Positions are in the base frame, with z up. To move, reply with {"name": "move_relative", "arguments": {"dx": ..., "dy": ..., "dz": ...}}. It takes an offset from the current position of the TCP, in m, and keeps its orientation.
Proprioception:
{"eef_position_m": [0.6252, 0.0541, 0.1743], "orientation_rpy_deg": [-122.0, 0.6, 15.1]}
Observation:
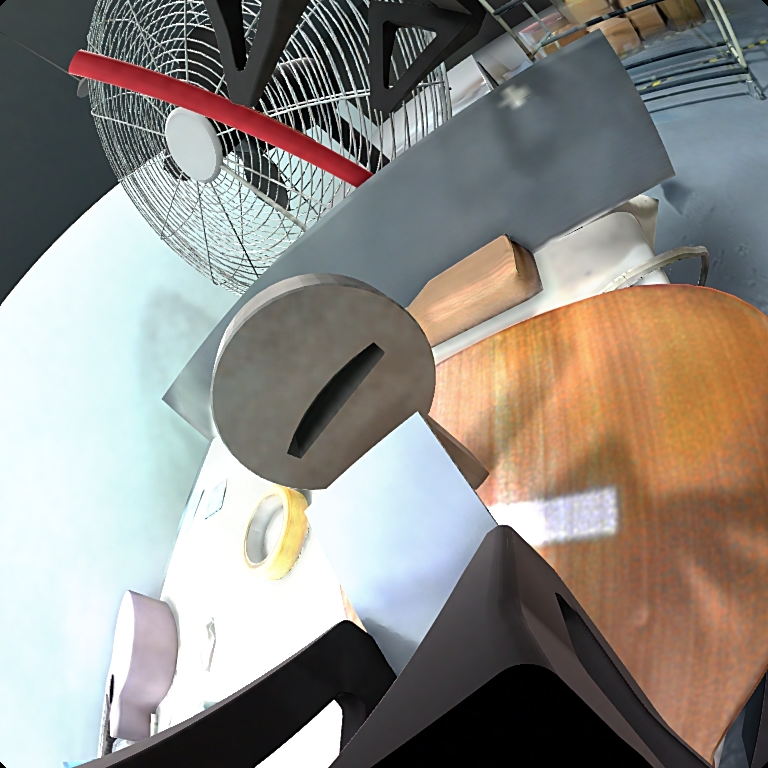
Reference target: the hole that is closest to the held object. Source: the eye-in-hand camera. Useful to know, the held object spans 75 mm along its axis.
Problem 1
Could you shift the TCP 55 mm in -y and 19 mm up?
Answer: {"name": "move_relative", "arguments": {"dx": 0.0000, "dy": -0.0550, "dz": 0.0190}}
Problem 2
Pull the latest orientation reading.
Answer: [-122.0, 0.6, 15.1]
